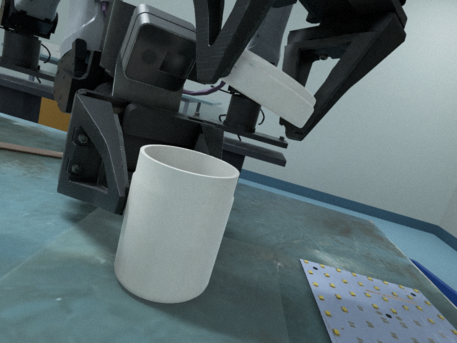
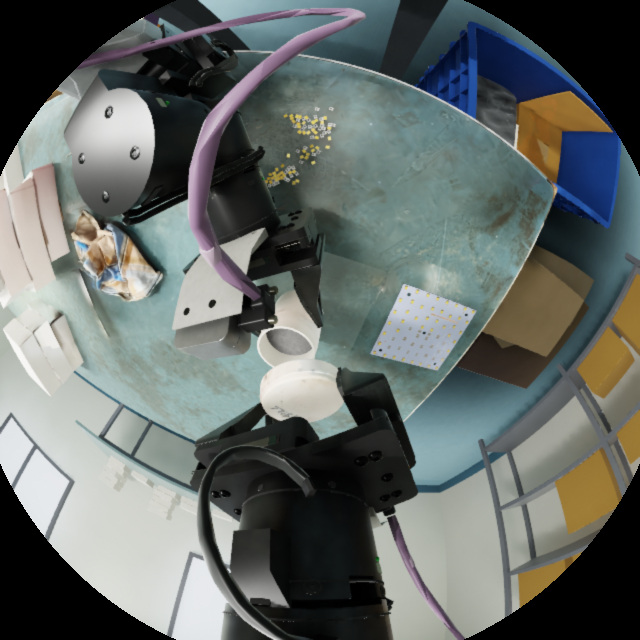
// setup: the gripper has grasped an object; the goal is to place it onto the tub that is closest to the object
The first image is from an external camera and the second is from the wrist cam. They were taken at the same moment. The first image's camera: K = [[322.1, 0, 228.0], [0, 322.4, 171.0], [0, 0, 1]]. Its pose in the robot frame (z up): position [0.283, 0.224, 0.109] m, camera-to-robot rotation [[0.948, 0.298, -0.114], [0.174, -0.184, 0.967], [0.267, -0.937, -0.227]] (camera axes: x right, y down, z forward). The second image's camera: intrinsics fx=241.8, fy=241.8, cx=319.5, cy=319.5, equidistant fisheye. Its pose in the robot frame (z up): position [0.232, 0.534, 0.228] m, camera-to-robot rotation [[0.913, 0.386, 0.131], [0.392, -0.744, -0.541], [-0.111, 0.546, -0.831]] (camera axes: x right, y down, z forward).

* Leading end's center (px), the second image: (302, 386)
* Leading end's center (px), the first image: (250, 97)
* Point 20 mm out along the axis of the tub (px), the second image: (280, 366)
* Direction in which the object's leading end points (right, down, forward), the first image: [-0.52, 0.83, 0.21]
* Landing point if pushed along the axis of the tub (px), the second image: (309, 352)
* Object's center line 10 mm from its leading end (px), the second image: (303, 397)
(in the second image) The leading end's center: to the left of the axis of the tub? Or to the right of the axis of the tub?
Right
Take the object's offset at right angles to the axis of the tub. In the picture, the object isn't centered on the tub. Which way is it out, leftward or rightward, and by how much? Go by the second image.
Rightward, 21 mm
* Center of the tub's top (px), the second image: (285, 351)
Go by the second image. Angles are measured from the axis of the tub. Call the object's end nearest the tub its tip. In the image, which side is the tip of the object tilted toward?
Left
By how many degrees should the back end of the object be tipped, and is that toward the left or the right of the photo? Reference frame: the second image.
16°, toward the left.
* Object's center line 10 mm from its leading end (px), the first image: (260, 79)
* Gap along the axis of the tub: 39 mm
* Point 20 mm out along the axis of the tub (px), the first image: (200, 123)
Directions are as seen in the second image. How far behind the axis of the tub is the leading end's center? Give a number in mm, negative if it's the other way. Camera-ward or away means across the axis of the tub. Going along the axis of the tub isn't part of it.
-6
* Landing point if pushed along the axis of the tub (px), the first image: (229, 168)
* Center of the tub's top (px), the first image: (191, 160)
